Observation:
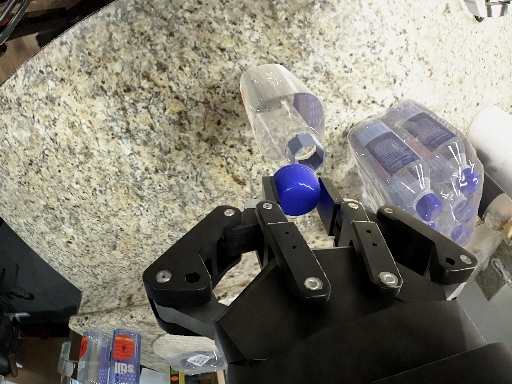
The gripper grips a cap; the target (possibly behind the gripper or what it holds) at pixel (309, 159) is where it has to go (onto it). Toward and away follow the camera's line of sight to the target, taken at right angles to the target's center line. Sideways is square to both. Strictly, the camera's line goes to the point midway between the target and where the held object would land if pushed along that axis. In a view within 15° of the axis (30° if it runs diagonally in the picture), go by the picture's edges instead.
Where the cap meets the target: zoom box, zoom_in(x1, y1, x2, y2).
zoom_in(210, 100, 340, 230)
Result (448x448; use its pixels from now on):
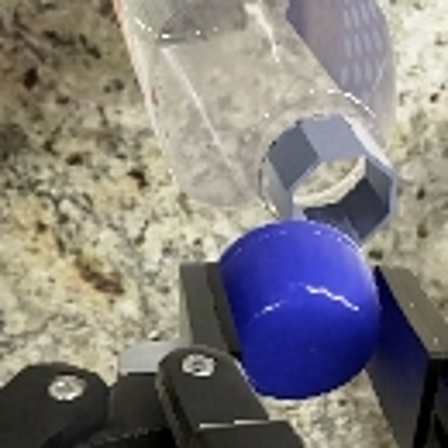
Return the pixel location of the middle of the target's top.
[342, 204]
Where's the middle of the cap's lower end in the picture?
[287, 280]
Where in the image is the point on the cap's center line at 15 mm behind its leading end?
[298, 332]
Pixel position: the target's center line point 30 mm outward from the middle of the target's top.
[391, 290]
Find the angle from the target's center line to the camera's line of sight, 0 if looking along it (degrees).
37.8°
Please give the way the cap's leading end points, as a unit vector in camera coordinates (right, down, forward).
[-0.04, -0.67, 0.74]
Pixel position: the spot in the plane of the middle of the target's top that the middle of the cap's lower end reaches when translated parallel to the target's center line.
[265, 229]
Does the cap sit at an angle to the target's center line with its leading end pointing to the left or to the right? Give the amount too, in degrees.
right, 6.9°
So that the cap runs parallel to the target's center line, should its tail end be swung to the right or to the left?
right
